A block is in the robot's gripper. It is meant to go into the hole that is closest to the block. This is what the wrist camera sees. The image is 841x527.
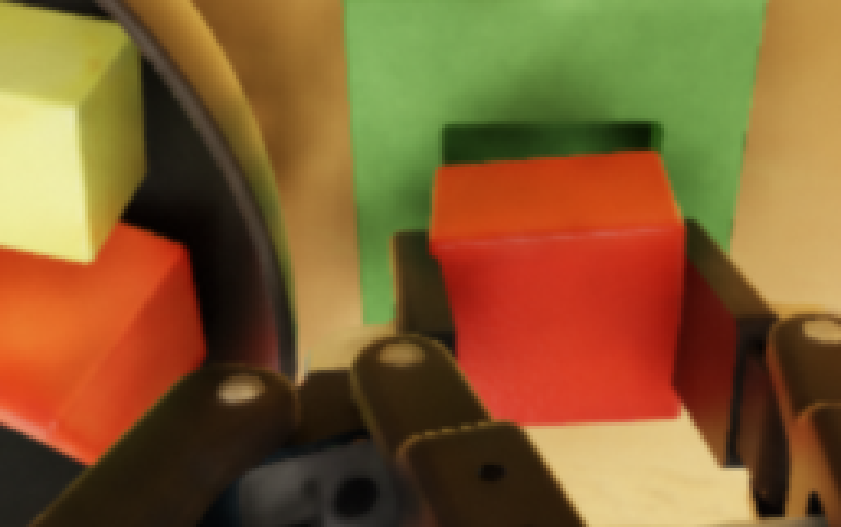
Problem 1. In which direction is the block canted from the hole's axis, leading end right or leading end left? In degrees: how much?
0°

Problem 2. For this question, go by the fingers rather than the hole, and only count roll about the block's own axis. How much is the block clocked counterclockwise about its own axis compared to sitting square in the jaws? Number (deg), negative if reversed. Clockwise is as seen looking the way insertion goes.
6

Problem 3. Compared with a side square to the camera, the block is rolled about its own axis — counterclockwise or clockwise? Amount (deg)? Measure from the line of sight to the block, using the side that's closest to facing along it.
clockwise, 3°

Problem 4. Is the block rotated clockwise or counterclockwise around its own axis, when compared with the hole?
counterclockwise

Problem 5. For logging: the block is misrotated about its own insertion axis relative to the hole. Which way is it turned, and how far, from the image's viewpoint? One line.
counterclockwise 5 degrees

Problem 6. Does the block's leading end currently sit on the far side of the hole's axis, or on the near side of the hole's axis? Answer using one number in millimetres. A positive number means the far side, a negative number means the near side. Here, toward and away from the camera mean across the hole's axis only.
1.5
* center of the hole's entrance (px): (547, 216)
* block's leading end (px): (550, 250)
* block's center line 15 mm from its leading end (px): (556, 298)
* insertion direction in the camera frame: [0.06, -0.52, 0.85]
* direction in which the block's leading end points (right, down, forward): [0.07, -0.49, 0.87]
